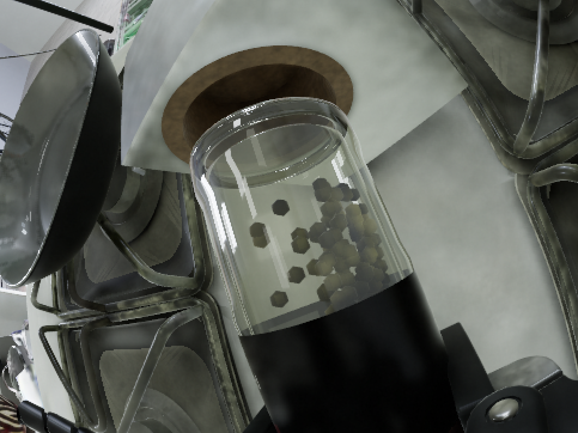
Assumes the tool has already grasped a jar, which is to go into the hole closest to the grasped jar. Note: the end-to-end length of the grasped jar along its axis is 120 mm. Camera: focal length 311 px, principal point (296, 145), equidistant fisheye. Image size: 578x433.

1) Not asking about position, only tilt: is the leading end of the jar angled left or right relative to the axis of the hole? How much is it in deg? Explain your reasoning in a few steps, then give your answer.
Leading end at (269, 141)
50 mm back along its center line: (336, 323)
If it were straight, that would be at (334, 326)
The difference has a component of 3.6 px right
At about 4.44 px/mm, that's 3.6 / 4.44 = 0.8 mm
Its rear end leans asin(0.8 / 50) = 1° that way, so its leading end points left
So: left, 1 deg
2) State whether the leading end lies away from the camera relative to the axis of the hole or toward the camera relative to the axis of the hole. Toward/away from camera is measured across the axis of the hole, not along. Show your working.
Leading end at (269, 141), hole at (263, 122)
Gap along the axis ≈ 10.2 mm
Pushed straight in, it lands at (259, 113)
Its miss has a component of 10.1 px toward the camera
Scale that way ≈ 2.0 px/mm
Offset = 10.1 / 2.0 = 5.0 mm
So: toward
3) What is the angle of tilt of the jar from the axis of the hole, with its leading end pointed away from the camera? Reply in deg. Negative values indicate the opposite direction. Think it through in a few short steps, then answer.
If it were straight, the jar would be seen about 58° from end-on
It's seen about 63° from end-on
Its rear end leans 63 - 58 = 5° away from the camera, so its leading end points toward the camera
So: -5
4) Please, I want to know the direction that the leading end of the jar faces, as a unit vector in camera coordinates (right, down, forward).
[-0.34, -0.85, 0.41]
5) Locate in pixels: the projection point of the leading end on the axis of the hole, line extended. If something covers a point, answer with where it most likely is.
(272, 150)
